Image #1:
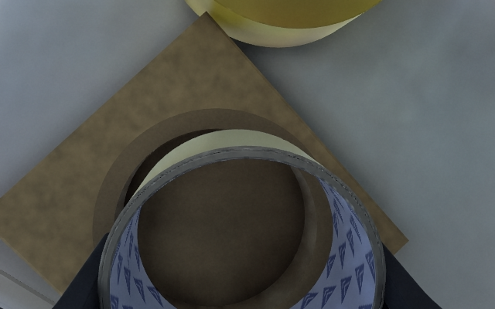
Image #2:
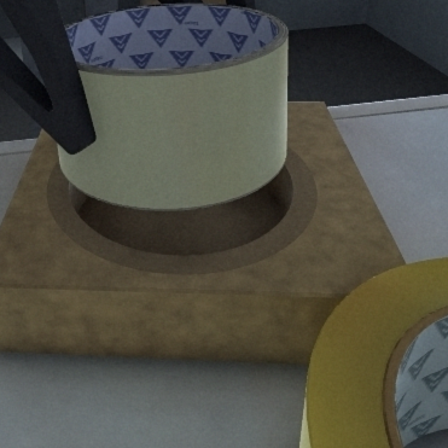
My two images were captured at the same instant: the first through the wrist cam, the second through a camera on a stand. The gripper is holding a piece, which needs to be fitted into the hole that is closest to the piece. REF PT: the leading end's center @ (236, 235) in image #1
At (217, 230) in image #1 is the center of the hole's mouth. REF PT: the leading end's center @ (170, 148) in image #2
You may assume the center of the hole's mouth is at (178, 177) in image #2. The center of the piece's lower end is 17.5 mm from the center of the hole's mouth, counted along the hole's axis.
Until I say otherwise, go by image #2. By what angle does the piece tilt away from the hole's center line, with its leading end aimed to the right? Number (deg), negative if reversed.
2

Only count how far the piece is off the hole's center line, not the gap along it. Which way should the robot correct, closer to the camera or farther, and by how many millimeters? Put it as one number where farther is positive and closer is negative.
+6.5 mm

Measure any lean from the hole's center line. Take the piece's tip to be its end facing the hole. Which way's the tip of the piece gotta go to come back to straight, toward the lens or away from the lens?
Away
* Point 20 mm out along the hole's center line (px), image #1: (220, 243)
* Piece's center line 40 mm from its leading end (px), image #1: (244, 281)
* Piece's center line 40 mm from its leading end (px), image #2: (164, 45)
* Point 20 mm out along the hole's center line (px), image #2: (178, 133)
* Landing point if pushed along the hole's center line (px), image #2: (171, 187)
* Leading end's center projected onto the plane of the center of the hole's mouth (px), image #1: (233, 224)

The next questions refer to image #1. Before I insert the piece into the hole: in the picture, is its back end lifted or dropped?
Dropped

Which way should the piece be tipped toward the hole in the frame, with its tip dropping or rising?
dropping
